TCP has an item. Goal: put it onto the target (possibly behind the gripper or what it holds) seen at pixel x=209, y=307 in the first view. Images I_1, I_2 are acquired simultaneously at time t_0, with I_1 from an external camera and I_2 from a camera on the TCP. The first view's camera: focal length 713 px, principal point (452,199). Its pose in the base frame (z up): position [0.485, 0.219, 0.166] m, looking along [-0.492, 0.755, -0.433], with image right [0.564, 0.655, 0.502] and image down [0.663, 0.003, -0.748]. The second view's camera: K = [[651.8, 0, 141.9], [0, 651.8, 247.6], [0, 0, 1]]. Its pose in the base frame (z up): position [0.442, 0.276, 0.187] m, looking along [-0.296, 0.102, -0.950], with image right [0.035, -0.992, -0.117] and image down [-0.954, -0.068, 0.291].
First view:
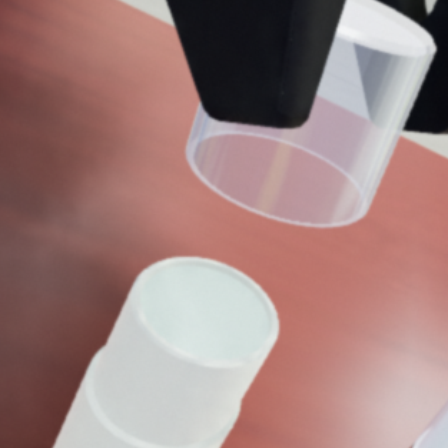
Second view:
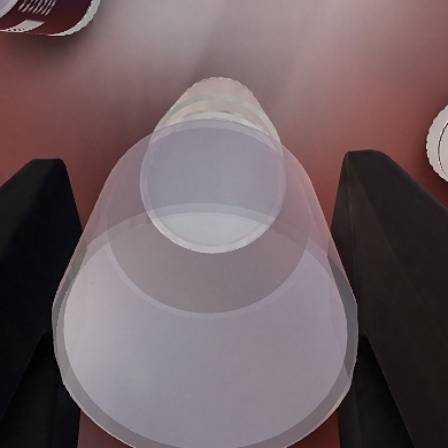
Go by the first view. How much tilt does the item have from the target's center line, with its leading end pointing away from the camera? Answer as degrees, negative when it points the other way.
-6

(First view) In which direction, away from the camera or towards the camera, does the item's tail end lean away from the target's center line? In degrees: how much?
Away, 6°

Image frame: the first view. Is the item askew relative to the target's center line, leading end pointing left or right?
Right

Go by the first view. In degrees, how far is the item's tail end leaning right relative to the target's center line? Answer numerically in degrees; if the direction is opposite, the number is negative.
-7
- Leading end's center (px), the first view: (281,176)
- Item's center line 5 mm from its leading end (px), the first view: (292,144)
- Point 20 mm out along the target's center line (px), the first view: (260,209)
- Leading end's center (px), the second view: (206,226)
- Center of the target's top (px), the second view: (212,184)
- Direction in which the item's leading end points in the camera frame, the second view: [0.10, -0.43, 0.89]
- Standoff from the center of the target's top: 26.3 mm
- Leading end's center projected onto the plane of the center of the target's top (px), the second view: (210,181)
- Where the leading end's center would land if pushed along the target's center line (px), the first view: (211,308)
